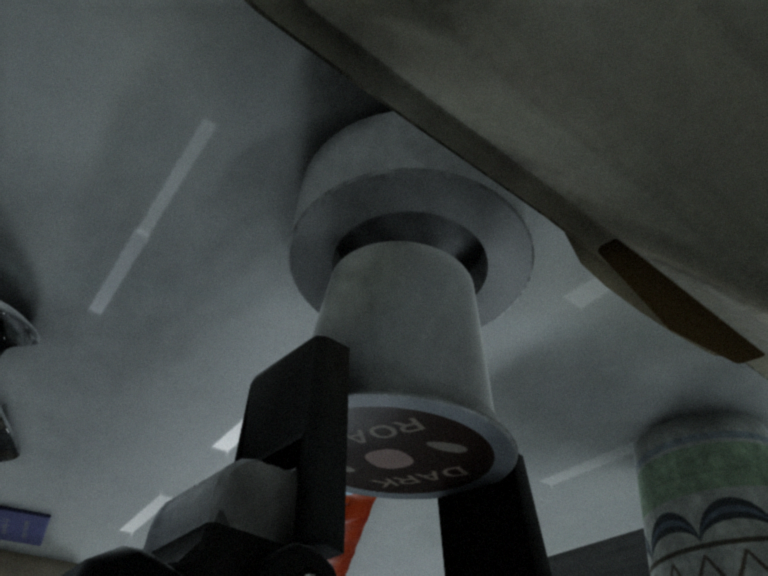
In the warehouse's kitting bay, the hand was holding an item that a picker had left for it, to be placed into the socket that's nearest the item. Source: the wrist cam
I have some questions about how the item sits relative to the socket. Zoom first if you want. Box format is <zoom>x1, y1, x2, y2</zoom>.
<zoom>170, 70, 560, 460</zoom>
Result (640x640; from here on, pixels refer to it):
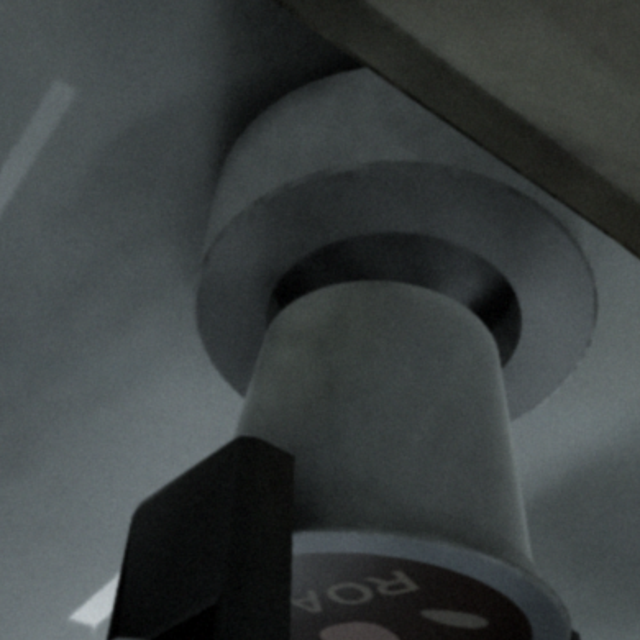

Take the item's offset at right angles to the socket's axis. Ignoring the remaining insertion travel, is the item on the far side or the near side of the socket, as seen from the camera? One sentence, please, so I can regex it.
It is on the far side.

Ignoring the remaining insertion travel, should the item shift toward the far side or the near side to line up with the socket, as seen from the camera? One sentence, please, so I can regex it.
It should shift toward the near side.
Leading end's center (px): (380, 362)
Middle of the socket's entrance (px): (393, 329)
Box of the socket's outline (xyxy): [266, 231, 521, 409]
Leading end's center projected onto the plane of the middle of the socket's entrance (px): (380, 343)
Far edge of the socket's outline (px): (391, 410)
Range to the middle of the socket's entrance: 14.3 cm

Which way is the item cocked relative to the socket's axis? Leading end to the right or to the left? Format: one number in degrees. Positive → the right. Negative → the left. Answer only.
2
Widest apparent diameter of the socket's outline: 255 px
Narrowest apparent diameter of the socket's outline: 177 px
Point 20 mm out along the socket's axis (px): (392, 430)
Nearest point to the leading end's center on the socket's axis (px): (392, 348)
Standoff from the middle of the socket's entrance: 4.0 mm

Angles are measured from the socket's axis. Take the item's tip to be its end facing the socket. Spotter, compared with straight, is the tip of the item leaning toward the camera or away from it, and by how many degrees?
Toward the camera, 2°

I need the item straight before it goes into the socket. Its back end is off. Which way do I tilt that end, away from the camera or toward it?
Toward the camera.
